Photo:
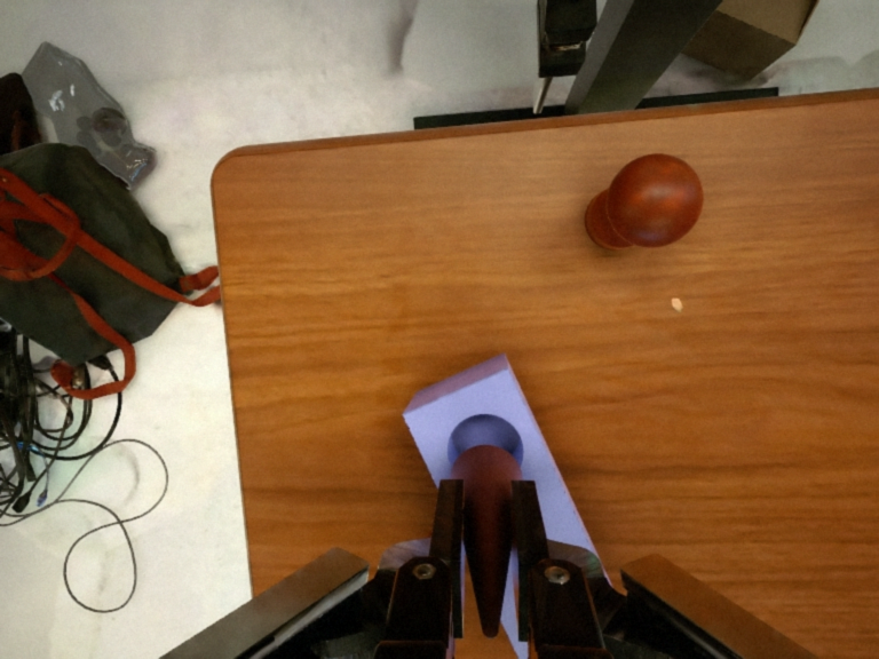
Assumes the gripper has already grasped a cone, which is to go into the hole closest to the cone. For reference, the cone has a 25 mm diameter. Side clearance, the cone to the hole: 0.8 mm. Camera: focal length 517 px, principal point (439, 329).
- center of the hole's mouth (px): (485, 451)
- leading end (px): (486, 479)
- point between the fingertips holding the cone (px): (487, 509)
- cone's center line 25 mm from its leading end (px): (486, 513)
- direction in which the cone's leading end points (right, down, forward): [0.08, -0.11, 0.99]
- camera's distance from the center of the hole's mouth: 18.5 cm
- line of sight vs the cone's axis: 23 degrees
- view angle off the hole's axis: 19 degrees
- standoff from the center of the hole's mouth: 2.8 mm
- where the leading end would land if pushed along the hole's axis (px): (486, 476)
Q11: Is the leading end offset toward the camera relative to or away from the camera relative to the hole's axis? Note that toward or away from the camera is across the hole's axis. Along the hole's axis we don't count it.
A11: away
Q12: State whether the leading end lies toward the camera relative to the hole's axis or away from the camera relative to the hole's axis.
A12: away
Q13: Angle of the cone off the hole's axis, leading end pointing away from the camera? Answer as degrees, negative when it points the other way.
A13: -1
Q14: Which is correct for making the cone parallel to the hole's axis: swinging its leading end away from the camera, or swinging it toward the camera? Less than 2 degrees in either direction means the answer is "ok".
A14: ok
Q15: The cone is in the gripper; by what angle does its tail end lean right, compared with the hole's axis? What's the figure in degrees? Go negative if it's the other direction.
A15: +1
